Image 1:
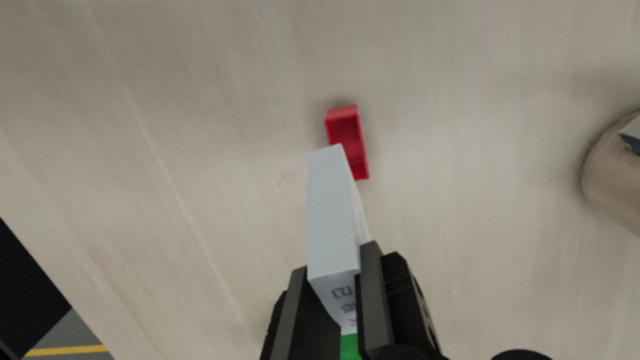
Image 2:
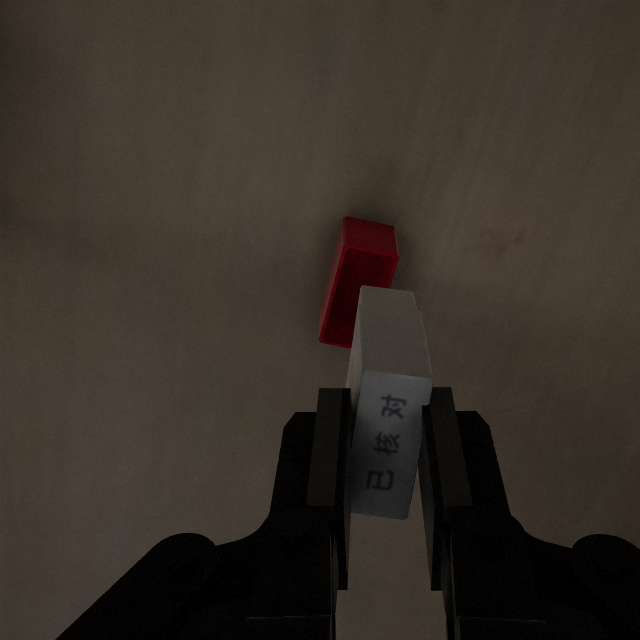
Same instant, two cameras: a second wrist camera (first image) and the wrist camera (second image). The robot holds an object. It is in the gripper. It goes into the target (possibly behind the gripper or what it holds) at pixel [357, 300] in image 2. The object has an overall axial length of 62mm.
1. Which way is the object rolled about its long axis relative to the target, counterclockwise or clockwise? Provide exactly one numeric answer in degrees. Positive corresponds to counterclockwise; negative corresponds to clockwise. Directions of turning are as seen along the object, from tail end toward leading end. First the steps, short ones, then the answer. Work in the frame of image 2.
Across its leading end, its midline runs from (352,342) to (404,349)
Matched to the target, that would run from (352,340) to (403,351)
So it's rolled about 6° counterclockwise
Answer: 6

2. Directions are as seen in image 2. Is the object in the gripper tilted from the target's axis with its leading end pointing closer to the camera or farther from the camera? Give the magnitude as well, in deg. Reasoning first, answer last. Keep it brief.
If it were straight, the object would be seen about 33° from end-on
It's seen about 20° from end-on
Its tail end leans 33 - 20 = 13° closer to the camera, so its leading end points farther from the camera
Answer: 13 degrees farther

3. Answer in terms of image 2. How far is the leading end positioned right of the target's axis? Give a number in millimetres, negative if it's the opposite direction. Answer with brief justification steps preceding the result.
Leading end at (378,346), target at (357,300)
Gap along the axis ≈ 27.7 mm
Pushed straight in, it lands at (374,297)
Its miss has a component of 17.4 px right
Scale that way ≈ 3.16 px/mm
Offset = 17.4 / 3.16 = 5.5 mm
Answer: 5.5

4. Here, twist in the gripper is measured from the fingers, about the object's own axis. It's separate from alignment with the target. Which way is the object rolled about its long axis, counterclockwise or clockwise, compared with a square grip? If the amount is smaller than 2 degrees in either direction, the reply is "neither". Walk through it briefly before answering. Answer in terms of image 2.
Across its leading end, its midline runs from (352,342) to (404,349)
Square in the fingers, that would run from (352,346) to (404,345)
So it's rolled about 9° clockwise
Answer: Clockwise

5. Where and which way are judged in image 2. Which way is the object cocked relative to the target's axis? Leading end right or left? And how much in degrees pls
0 degrees
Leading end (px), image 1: (336,178)
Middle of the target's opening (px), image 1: (347,150)
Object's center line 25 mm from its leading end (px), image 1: (340,217)
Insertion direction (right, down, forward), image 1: [0.10, -0.44, 0.89]
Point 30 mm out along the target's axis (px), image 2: (359,353)
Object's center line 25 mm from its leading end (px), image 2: (380,379)
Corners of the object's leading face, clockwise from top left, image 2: (360,284), (414,292), (394,404), (344,397)
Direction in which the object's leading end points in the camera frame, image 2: [0.05, -0.31, 0.95]
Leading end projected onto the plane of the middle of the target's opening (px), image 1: (338,156)

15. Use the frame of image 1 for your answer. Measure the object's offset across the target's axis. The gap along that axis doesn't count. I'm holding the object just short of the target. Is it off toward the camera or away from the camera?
It's off away from the camera.

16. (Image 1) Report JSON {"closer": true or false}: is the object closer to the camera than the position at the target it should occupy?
{"closer": false}

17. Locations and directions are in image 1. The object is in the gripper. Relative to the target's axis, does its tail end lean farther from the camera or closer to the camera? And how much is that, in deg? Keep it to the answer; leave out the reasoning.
11 degrees farther
